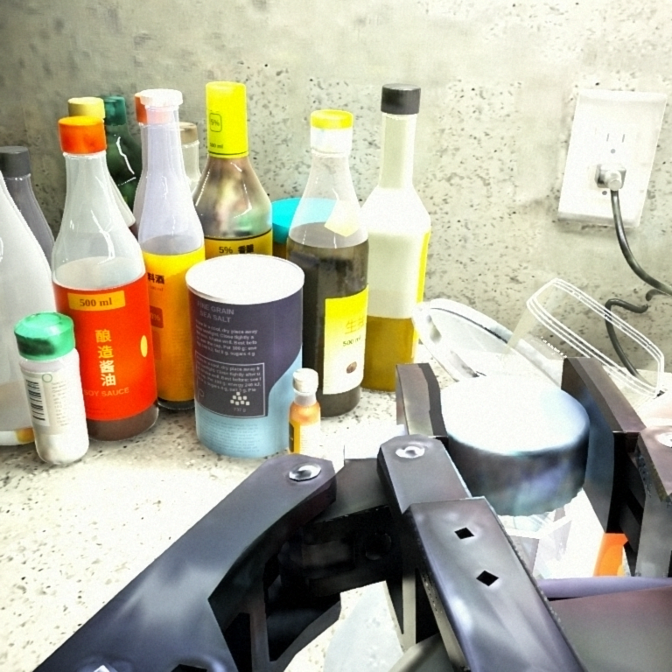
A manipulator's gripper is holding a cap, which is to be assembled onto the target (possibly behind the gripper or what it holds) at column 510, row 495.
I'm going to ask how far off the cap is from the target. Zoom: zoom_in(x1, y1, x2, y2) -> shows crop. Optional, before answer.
zoom_in(310, 330, 600, 620)
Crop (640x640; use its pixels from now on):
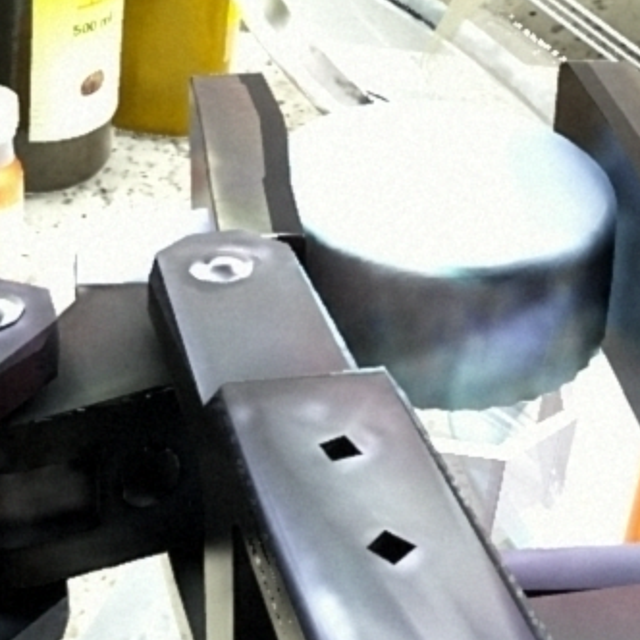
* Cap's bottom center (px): [427, 306]
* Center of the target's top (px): [441, 364]
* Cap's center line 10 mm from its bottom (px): [434, 217]
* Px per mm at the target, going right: 10.6
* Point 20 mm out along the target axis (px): [471, 191]
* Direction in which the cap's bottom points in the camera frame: [0.04, 0.91, 0.42]
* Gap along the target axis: 6.7 mm
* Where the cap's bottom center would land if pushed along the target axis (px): [418, 361]
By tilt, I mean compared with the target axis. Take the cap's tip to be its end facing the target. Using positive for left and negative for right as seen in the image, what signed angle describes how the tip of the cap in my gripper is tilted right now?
-4°
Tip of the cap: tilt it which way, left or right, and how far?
4° to the left
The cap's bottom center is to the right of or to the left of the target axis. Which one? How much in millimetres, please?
2.2 mm left
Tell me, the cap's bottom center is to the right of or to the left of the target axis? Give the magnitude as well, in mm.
2.2 mm left
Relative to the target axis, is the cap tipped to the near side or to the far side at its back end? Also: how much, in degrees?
1° to the far side
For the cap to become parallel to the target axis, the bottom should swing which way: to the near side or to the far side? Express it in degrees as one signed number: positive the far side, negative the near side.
+1
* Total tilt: 4°
